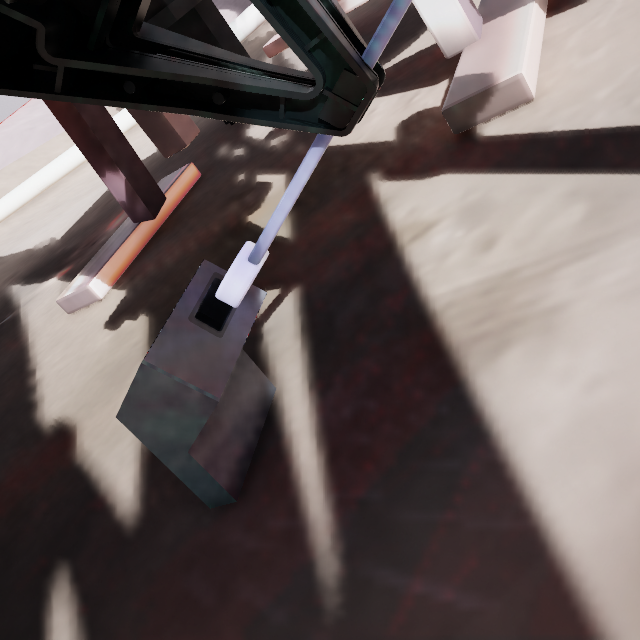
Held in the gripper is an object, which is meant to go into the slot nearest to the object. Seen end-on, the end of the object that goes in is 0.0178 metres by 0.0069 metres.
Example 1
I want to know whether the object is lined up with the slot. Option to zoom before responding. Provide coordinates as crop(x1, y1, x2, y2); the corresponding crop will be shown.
crop(160, 110, 440, 390)
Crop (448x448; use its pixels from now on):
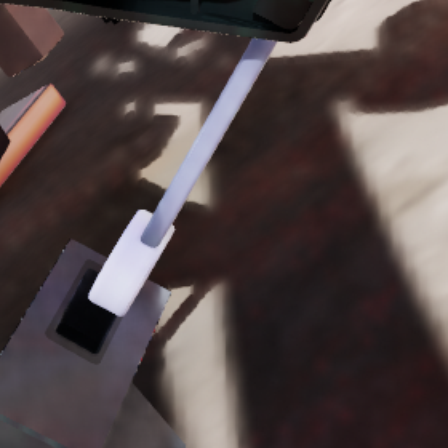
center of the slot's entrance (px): (92, 309)
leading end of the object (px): (109, 301)
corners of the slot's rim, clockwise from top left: (88, 267), (130, 289), (97, 355), (51, 331)
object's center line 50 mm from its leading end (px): (247, 60)
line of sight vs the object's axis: 56°
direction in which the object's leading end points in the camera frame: [-0.48, 0.70, 0.53]
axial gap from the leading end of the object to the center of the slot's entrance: 3.4 mm
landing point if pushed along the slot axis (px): (102, 314)

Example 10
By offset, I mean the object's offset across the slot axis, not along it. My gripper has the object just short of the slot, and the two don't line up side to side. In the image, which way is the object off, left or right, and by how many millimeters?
Right, 1.9 mm

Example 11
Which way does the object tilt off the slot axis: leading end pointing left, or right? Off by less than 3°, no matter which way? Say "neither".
neither

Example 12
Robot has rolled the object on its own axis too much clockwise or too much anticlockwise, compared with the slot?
clockwise

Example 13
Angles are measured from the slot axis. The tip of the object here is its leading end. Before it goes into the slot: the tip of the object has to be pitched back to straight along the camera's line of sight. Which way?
Away from the lens

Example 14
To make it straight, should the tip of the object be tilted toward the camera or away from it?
The tip should be tilted 7° away from the camera.
